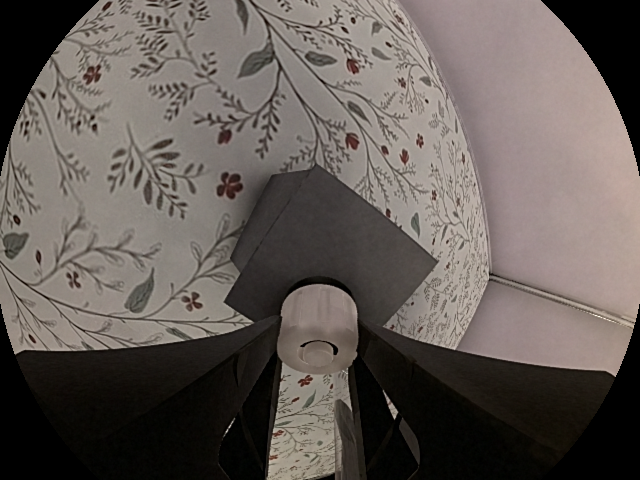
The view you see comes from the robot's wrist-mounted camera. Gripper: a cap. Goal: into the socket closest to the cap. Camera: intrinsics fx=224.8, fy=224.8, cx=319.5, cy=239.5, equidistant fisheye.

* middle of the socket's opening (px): (318, 309)
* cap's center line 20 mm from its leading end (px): (318, 356)
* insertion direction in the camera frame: [-0.02, -0.24, 0.97]
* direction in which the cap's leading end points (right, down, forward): [0.01, -0.40, 0.92]
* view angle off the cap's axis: 42°
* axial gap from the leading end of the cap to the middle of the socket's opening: 3 mm
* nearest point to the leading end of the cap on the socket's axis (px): (318, 314)
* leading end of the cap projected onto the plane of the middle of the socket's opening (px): (319, 310)

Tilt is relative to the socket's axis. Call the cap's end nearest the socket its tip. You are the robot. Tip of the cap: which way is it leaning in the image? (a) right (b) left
a

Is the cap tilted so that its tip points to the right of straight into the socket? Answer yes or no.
yes

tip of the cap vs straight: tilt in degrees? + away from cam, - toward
-9°
